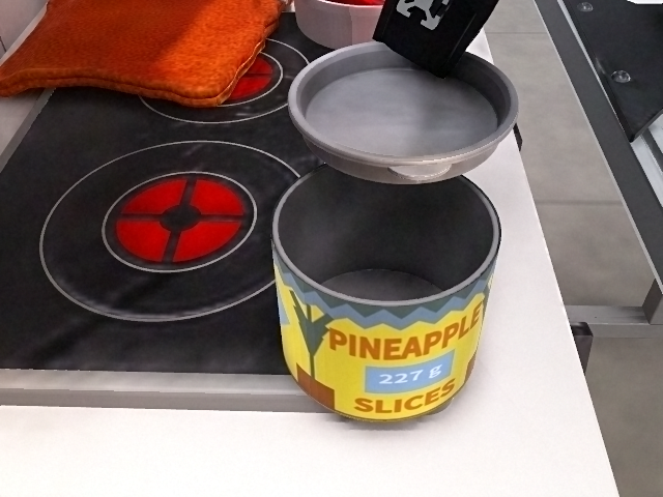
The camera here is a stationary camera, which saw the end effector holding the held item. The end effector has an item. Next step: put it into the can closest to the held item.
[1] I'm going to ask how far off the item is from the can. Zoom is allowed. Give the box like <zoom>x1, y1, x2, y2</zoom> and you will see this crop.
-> <zoom>160, 0, 560, 400</zoom>
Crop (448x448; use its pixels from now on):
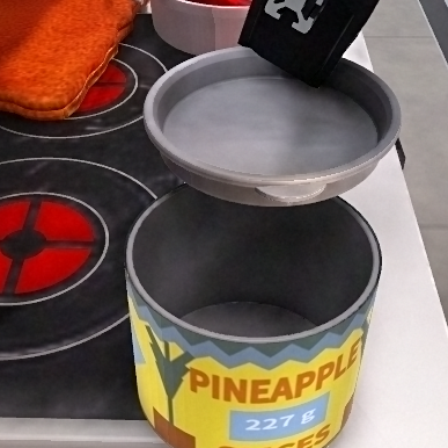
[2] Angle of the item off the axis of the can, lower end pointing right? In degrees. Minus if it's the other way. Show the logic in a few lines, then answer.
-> Lower end at (269, 137)
10 mm back along its center line: (271, 103)
If it were straight, that would be at (271, 103)
The difference has a component of 0.2 px left
At about 3.99 px/mm, that's 0.2 / 3.99 = 0.1 mm
Its rear end leans asin(0.1 / 10) = 1° that way, so its lower end points right
Final answer: 1
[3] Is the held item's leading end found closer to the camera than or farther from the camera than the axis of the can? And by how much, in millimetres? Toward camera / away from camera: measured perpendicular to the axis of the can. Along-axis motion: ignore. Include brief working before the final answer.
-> Lower end at (269, 137), can at (251, 247)
Gap along the axis ≈ 13.3 mm
Pushed straight in, it lands at (266, 179)
Its miss has a component of 68.3 px farther from the camera
Scale that way ≈ 2.41 px/mm
Offset = 68.3 / 2.41 = 28.3 mm
Final answer: farther, 28.3 mm
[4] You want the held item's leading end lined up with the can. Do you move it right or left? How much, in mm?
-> left, 2.7 mm
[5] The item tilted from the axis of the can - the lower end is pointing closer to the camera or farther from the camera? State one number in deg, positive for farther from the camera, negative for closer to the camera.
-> 0
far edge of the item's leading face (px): (271, 81)
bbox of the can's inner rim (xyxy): [131, 176, 372, 337]
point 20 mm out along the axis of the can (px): (255, 181)
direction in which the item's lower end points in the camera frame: [0.02, 0.72, 0.69]
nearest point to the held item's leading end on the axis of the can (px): (253, 204)
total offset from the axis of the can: 28.5 mm
